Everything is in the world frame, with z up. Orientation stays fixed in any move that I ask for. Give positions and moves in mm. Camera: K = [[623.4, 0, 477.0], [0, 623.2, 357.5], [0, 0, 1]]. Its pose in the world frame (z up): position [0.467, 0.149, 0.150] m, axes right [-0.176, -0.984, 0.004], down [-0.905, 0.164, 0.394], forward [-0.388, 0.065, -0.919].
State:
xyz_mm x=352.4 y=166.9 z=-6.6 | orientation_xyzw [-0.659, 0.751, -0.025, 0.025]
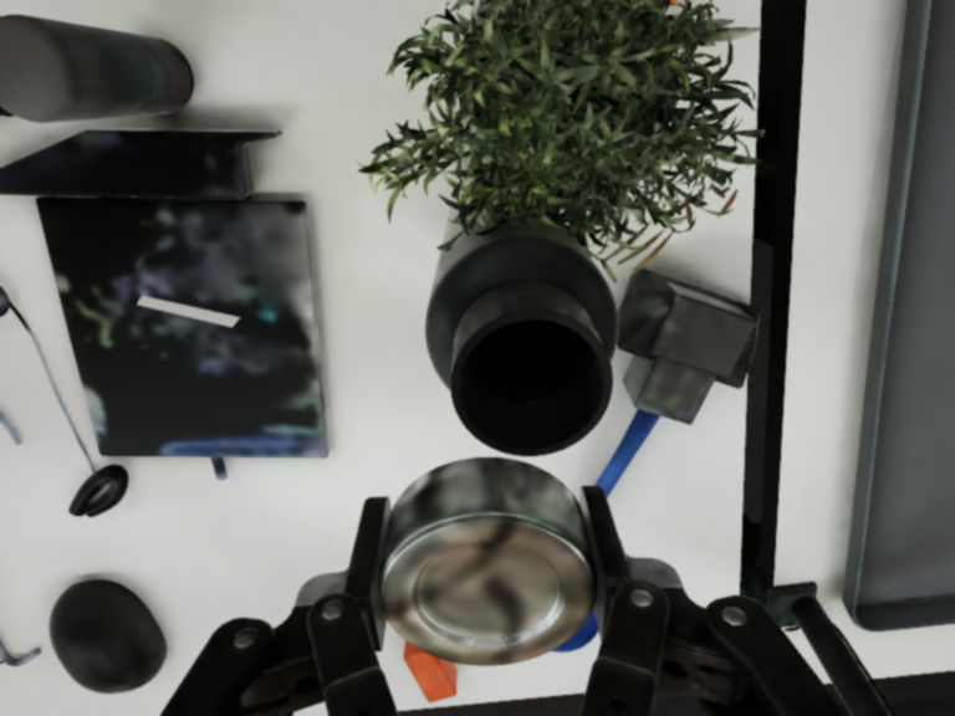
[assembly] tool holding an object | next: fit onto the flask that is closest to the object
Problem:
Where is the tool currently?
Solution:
x=352.4 y=166.9 z=-6.6

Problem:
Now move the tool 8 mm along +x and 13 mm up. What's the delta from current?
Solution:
x=8.0 y=0.0 z=13.0

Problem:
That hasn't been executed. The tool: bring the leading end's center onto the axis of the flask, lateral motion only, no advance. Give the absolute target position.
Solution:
x=385.2 y=146.9 z=-6.6
